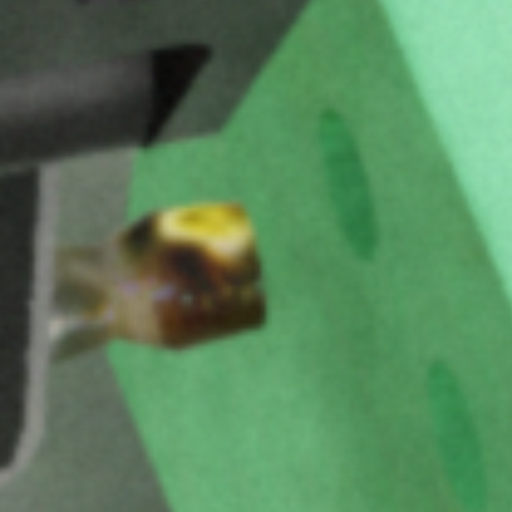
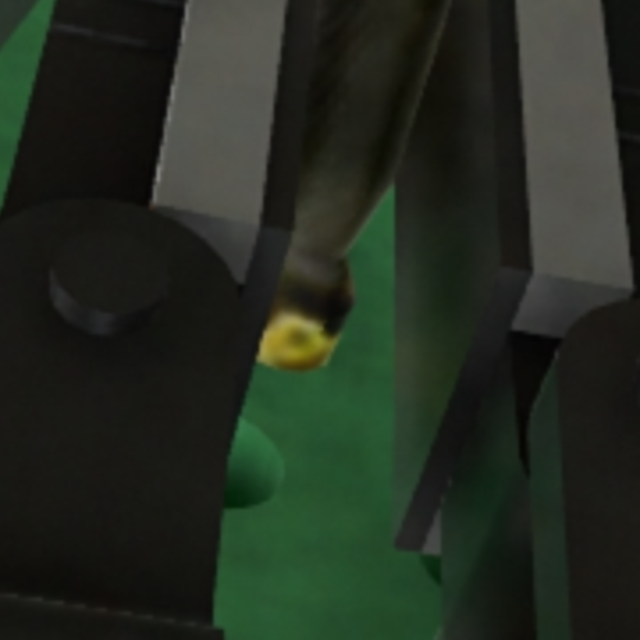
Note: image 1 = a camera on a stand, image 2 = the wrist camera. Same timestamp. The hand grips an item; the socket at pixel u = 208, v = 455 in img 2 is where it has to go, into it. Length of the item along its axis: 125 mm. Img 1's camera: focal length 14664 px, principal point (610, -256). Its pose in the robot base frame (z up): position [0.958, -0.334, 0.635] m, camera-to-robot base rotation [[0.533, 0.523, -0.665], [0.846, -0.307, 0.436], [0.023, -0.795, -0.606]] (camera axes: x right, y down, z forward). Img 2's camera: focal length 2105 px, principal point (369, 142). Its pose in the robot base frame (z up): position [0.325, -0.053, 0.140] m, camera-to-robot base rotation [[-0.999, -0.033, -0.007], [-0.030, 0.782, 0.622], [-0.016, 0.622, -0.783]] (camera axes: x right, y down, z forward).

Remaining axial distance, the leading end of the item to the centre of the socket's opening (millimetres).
4.9 mm
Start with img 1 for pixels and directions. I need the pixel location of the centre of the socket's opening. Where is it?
(348, 185)
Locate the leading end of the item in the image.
(259, 262)
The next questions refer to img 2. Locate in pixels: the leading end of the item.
(271, 338)
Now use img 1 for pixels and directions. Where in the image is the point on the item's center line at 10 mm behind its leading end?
(114, 290)
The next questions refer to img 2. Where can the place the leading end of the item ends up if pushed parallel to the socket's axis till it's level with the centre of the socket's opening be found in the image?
(258, 386)
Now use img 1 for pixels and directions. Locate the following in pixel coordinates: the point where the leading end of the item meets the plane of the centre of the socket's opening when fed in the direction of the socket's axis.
(330, 246)
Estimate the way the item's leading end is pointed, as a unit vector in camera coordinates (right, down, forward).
[0.93, -0.17, 0.32]
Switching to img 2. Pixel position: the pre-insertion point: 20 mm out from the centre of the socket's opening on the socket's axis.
(264, 244)
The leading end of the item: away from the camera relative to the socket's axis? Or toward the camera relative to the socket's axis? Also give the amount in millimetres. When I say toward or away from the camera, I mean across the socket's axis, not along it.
away, 7.8 mm
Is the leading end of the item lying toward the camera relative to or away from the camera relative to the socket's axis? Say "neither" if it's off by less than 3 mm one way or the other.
away
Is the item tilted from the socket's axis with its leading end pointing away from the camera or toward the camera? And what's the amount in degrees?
away, 2°
